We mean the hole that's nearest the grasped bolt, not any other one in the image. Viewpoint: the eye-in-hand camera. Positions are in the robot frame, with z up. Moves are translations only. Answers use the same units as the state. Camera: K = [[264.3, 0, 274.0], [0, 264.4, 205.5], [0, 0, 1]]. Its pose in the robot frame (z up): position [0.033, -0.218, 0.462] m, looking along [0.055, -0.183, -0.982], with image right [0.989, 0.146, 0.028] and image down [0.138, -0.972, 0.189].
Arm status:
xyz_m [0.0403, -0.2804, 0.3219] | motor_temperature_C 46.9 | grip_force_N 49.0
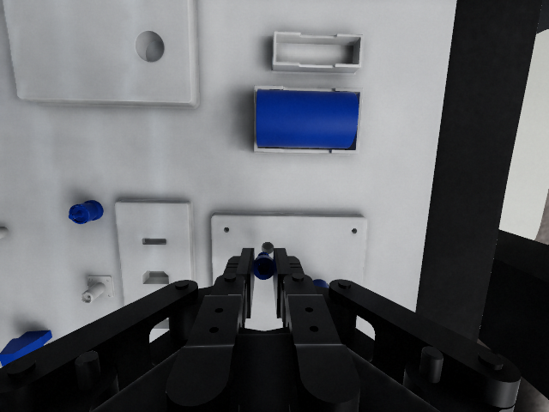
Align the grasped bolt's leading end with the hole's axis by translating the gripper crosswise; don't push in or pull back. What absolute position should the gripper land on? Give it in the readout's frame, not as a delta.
[0.0428, -0.2782, 0.3219]
